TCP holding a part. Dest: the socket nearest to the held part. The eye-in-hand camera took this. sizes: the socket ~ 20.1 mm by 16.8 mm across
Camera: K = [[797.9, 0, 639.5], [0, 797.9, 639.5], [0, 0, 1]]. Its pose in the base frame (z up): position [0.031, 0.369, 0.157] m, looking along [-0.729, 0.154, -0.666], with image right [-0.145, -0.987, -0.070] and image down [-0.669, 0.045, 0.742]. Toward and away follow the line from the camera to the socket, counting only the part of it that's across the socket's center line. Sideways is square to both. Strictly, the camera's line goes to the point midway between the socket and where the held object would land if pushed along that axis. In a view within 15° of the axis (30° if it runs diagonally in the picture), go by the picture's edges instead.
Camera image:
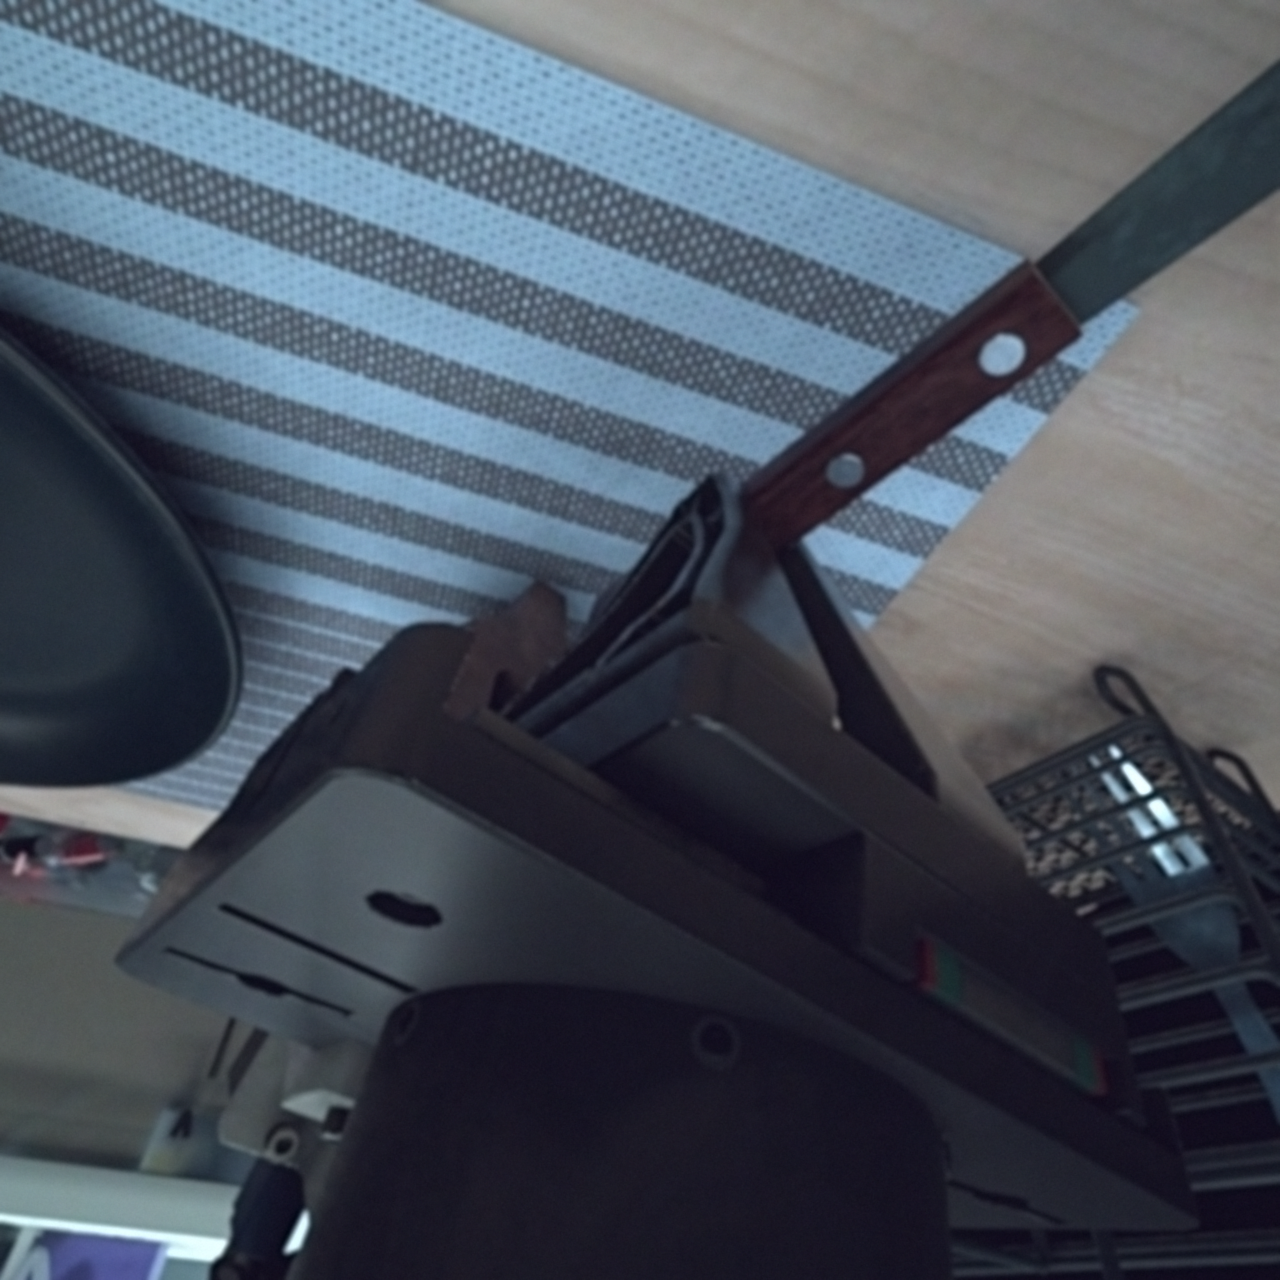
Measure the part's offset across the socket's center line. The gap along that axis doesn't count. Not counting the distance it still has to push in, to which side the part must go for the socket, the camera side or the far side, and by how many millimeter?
To the camera side, 2.1 mm.
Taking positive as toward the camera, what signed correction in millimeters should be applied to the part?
+2.1 mm
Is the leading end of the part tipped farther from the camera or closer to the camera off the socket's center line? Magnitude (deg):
1° farther
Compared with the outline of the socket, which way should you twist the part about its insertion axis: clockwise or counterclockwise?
Twist it counterclockwise.
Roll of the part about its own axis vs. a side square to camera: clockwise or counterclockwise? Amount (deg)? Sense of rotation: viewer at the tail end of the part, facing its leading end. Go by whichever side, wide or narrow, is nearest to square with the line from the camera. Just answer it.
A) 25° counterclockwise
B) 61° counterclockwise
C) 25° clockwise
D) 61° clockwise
A
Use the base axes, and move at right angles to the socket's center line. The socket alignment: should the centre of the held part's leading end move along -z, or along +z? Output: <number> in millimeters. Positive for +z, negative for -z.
2.9
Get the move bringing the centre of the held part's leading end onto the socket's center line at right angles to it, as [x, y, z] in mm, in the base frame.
[-0.5, -0.5, 2.9]
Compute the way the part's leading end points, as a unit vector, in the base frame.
[-0.67, 0.75, -0.03]
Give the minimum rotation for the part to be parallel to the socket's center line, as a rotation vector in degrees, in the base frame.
[1, 1, 1]
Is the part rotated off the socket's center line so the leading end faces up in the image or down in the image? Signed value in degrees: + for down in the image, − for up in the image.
-1
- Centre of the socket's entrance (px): (527, 710)
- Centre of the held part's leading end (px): (612, 631)
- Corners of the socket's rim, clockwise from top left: (498, 664), (566, 700), (556, 757), (484, 721)
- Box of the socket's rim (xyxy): [484, 664, 566, 757]
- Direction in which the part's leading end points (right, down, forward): [-0.64, 0.46, 0.62]
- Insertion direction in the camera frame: [-0.63, 0.48, 0.60]
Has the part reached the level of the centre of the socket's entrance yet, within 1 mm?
No
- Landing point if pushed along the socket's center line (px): (526, 699)
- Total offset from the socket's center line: 3.0 mm
